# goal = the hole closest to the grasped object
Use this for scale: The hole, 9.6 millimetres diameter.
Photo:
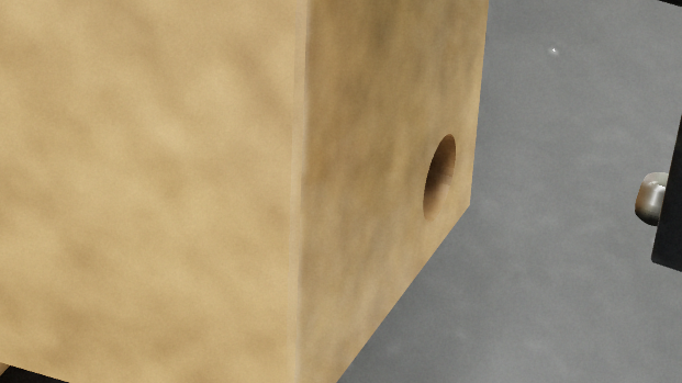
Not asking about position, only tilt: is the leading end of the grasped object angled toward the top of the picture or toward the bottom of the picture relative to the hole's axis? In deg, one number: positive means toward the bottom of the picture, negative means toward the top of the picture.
-3
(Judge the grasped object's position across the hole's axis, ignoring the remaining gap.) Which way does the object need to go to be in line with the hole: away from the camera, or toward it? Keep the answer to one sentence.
It needs to go away from the camera.
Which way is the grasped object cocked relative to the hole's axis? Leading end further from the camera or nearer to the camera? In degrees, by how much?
2° nearer
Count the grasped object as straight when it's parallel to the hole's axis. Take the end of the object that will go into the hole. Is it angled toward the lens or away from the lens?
Toward the lens
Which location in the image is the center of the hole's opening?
[439, 178]
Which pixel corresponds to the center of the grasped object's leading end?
[640, 193]
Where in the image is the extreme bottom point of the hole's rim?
[428, 222]
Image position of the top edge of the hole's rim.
[450, 133]
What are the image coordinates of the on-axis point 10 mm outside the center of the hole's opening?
[529, 201]
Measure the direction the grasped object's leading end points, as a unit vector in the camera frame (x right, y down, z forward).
[-0.93, -0.31, 0.17]
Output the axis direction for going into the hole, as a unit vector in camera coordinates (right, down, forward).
[-0.94, -0.26, 0.21]
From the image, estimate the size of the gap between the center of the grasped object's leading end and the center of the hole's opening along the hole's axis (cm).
2.14
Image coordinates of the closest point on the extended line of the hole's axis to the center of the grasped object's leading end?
[634, 228]
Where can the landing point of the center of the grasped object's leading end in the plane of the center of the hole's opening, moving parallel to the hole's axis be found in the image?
[443, 144]
